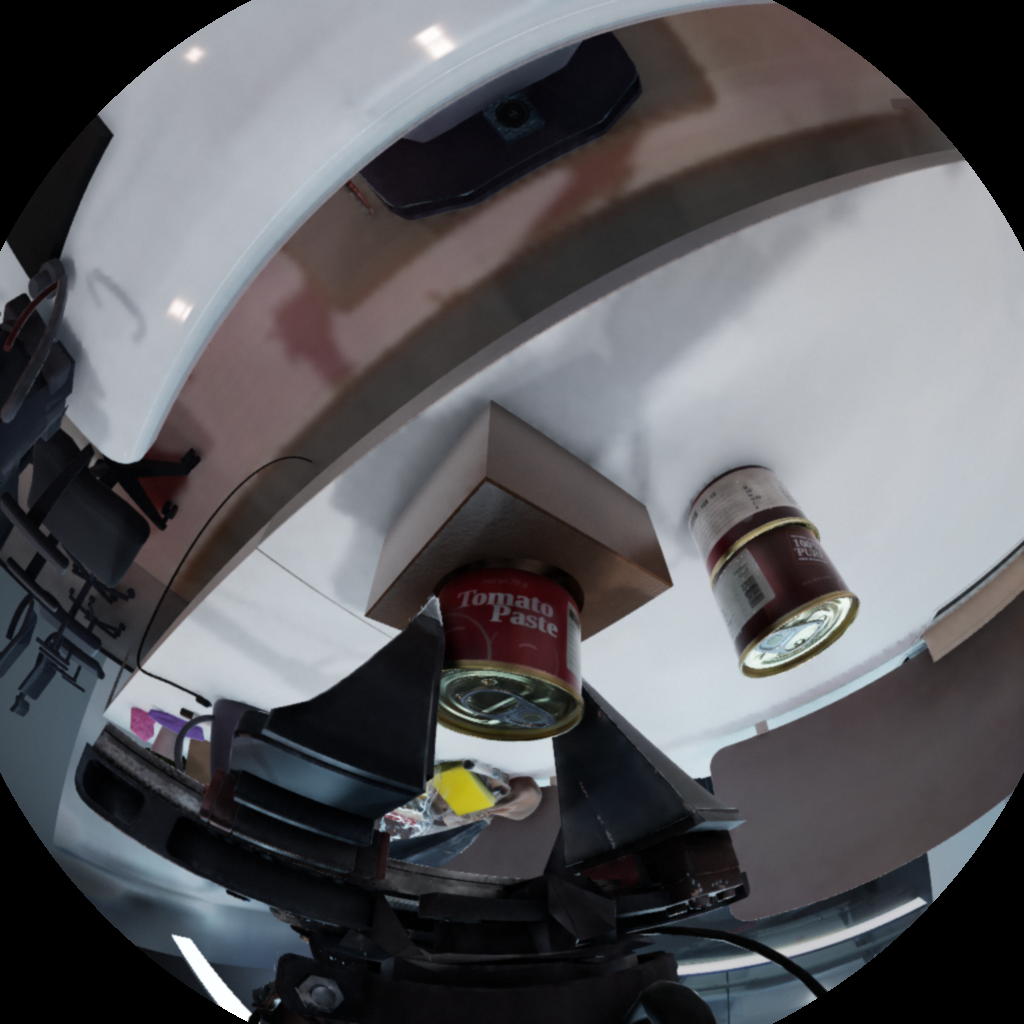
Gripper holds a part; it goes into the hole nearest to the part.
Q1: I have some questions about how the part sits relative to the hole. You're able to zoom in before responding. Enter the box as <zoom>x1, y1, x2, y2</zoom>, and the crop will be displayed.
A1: <zoom>350, 520, 620, 790</zoom>
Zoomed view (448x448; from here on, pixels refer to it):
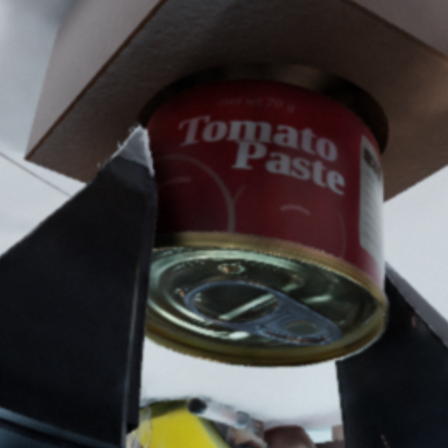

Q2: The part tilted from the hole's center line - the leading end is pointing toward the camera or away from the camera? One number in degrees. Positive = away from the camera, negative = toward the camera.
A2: 6

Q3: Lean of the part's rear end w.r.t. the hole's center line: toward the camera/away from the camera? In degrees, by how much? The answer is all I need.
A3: Toward, 6°

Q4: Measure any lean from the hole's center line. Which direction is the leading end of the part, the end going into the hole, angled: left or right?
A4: right

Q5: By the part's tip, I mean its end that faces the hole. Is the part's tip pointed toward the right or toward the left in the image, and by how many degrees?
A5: Toward the right, 6°

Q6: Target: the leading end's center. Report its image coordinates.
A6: (261, 159)

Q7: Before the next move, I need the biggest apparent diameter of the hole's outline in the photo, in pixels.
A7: 254 px

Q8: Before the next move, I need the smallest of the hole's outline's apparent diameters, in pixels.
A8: 141 px

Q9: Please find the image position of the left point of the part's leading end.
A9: (145, 148)

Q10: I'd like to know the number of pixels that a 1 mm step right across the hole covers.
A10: 4.5

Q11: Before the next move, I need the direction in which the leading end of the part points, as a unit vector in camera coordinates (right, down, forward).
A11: [0.09, -0.60, 0.79]

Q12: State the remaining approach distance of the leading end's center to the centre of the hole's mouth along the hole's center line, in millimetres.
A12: 4.0 mm

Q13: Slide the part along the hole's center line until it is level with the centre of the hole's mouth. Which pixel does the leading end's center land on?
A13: (261, 143)
